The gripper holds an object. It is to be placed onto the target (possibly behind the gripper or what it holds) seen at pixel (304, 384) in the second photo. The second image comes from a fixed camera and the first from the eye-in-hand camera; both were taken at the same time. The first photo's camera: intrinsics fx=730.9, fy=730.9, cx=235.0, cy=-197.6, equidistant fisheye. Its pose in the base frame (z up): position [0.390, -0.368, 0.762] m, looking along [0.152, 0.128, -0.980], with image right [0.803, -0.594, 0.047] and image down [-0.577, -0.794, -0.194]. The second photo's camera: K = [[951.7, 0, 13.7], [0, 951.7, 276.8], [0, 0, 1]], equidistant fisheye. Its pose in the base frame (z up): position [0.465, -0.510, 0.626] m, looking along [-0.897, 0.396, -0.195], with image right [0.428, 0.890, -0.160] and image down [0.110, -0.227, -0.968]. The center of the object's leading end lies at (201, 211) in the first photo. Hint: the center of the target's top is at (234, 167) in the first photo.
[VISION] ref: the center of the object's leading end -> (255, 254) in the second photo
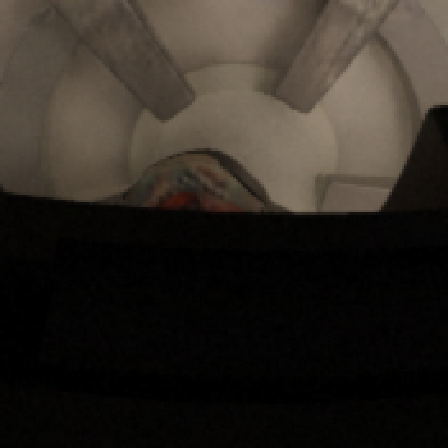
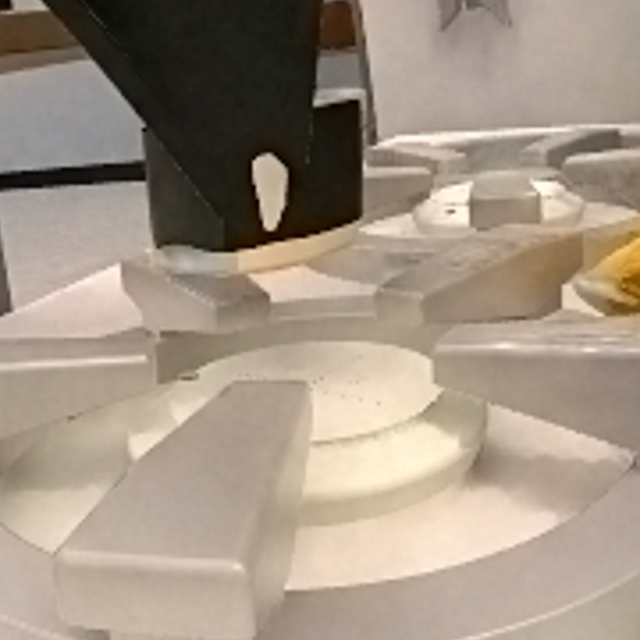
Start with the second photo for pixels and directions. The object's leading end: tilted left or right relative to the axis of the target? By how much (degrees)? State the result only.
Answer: right, 1 deg

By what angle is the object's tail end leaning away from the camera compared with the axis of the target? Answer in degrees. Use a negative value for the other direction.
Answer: +1

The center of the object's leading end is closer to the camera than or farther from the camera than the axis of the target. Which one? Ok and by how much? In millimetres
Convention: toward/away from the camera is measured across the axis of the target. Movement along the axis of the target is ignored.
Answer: farther, 8.3 mm

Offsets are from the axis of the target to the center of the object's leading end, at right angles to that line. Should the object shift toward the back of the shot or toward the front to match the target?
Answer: Toward the front
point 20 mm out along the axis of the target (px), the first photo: (238, 192)
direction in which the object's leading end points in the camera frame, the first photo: [-0.03, 0.17, 0.98]
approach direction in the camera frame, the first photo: [-0.05, 0.19, 0.98]
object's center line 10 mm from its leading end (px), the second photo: (246, 190)
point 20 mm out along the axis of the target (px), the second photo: (293, 254)
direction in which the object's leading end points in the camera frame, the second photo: [0.18, 0.97, 0.17]
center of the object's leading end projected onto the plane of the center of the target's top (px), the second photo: (267, 370)
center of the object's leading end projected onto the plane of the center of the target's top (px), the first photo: (201, 186)
